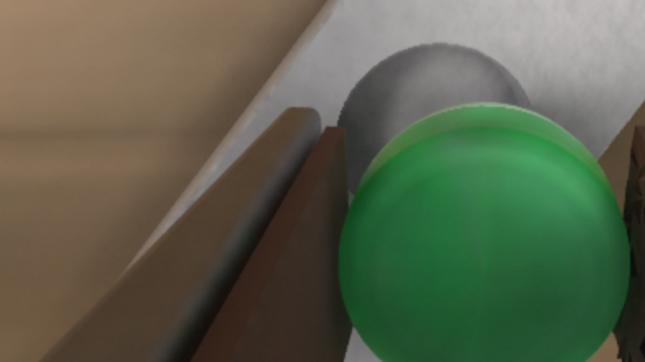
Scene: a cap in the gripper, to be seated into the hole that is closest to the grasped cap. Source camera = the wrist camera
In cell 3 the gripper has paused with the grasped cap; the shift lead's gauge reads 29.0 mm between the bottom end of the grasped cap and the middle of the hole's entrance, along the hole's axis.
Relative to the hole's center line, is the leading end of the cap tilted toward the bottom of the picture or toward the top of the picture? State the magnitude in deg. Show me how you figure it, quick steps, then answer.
Leading end at (484, 225)
10 mm back along its center line: (484, 257)
If it were straight, that would be at (507, 255)
The difference has a component of 0.6 px toward the bottom of the picture
At about 8.98 px/mm, that's 0.6 / 8.98 = 0.1 mm
Its tail end leans asin(0.1 / 10) = 1° that way, so its leading end points toward the top of the picture
Final answer: 1 degree up
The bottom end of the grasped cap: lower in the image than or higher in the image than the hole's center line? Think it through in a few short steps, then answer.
Leading end at (484, 225), hole at (439, 147)
Gap along the axis ≈ 29.0 mm
Pushed straight in, it lands at (439, 164)
Its miss has a component of 17.1 px toward the bottom of the picture
Scale that way ≈ 6.52 px/mm
Offset = 17.1 / 6.52 = 2.6 mm
Final answer: lower
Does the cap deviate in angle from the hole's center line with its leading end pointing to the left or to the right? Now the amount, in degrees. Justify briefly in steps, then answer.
Leading end at (484, 225)
10 mm back along its center line: (484, 257)
If it were straight, that would be at (507, 255)
The difference has a component of 22.0 px to the left
At about 9.33 px/mm, that's 22.0 / 9.33 = 2.4 mm
Its tail end leans asin(2.4 / 10) = 14° that way, so its leading end points to the right
Final answer: 14 degrees right
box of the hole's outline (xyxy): [334, 43, 538, 244]
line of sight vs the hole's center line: 17 degrees
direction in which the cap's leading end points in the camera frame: [-0.01, -0.28, 0.96]
